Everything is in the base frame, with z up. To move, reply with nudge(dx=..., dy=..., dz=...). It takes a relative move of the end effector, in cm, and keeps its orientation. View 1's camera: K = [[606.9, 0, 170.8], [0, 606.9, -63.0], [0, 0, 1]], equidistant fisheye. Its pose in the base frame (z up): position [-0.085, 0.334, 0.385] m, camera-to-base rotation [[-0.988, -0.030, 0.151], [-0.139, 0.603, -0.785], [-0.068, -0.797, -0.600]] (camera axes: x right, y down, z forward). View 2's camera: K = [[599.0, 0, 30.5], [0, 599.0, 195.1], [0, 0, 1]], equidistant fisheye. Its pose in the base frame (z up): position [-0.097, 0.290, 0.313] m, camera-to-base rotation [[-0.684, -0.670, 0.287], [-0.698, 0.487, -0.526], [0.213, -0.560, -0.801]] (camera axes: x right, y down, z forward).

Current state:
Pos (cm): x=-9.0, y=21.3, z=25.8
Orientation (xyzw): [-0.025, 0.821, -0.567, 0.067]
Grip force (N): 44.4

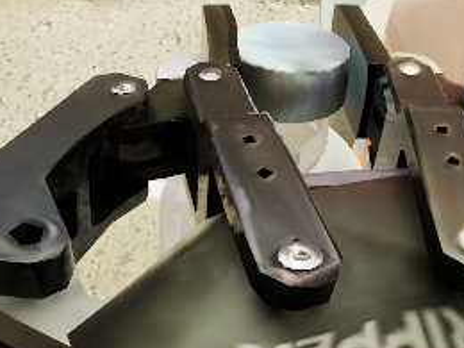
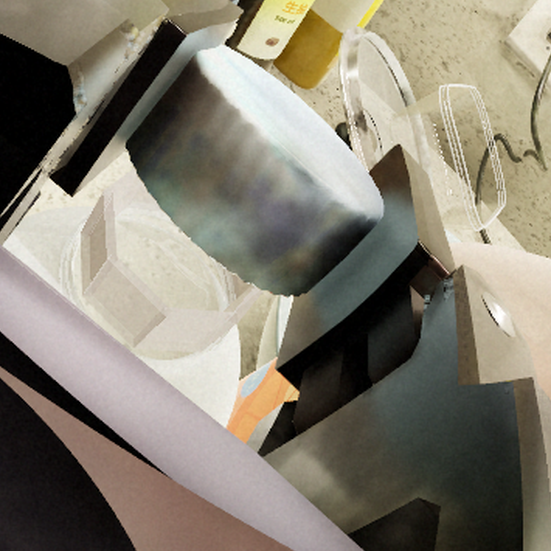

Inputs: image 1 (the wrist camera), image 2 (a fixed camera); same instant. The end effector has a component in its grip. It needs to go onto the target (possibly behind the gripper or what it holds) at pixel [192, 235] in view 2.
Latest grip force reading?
44.4 N
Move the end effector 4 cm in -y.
nudge(dx=0.0, dy=-4.0, dz=0.0)
